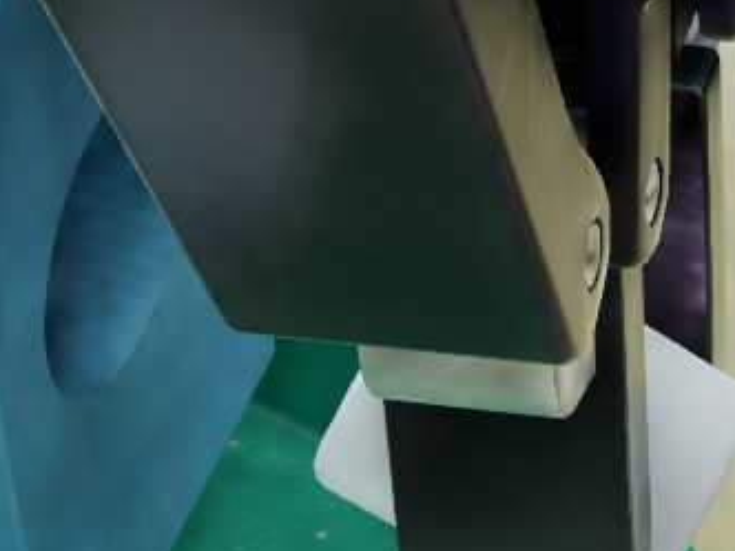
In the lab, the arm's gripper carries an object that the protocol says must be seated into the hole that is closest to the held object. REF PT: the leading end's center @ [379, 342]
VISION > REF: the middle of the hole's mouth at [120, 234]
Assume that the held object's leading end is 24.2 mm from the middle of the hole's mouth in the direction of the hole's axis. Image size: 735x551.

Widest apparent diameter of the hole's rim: 347 px
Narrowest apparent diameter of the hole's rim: 118 px
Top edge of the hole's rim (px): [166, 66]
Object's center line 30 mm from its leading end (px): [661, 505]
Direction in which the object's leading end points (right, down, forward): [-0.86, -0.50, -0.06]
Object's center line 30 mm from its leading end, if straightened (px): [693, 428]
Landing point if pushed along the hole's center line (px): [137, 276]
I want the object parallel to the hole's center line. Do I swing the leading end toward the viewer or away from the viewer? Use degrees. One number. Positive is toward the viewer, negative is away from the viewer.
-16
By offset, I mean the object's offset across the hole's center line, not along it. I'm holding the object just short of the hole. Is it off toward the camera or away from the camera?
It's off away from the camera.
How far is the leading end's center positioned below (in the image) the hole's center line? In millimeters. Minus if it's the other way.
+3
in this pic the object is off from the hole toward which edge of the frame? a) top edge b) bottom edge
b
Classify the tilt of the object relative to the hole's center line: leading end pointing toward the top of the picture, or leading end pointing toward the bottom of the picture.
Up
